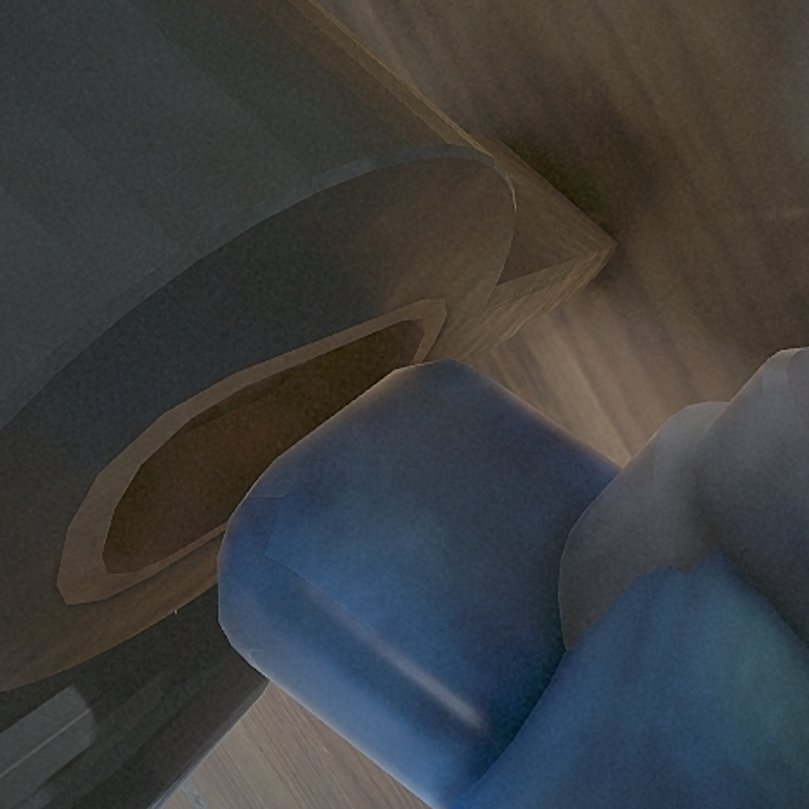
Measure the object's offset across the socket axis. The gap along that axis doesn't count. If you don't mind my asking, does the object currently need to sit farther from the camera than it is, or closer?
farther
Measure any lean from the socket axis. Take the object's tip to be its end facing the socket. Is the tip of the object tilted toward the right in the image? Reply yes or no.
no
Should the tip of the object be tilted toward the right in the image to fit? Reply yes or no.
yes
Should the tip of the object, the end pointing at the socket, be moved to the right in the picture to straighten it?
Yes
